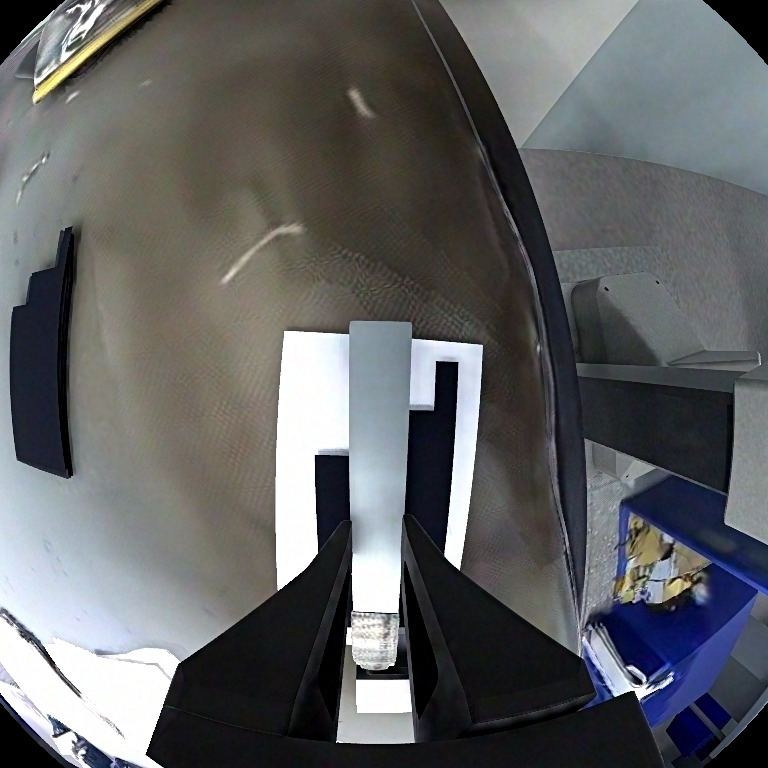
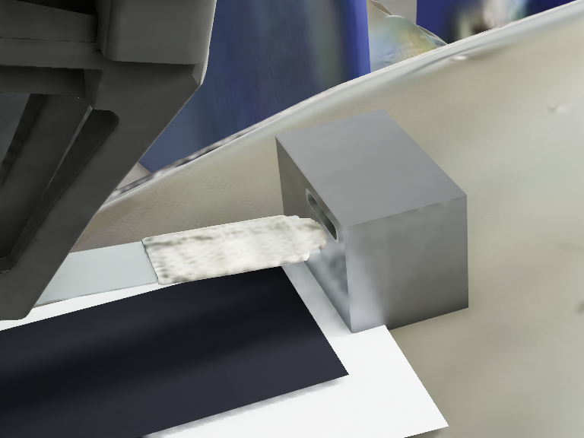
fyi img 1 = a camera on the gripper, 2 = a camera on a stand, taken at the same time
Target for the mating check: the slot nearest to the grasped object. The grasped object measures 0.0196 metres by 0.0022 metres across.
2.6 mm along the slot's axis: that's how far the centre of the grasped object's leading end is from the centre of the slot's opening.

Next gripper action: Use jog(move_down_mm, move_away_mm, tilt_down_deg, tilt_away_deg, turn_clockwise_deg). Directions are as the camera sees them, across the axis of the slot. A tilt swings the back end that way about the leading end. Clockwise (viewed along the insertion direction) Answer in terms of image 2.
jog(-4.3, 7.0, 5, 4, -3)
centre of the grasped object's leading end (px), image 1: [374, 668]
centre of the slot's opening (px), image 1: [392, 671]
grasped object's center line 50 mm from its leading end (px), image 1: [375, 601]
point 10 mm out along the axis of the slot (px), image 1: [393, 658]
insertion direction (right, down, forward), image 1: [-0.03, 1.00, 0.07]
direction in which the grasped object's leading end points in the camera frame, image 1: [-0.02, 0.98, 0.18]
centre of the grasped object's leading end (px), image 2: [323, 232]
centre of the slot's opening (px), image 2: [321, 214]
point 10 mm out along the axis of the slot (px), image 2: [284, 224]
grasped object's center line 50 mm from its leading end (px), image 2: [124, 266]
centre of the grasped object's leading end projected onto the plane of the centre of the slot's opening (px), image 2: [332, 229]
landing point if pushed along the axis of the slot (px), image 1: [374, 671]
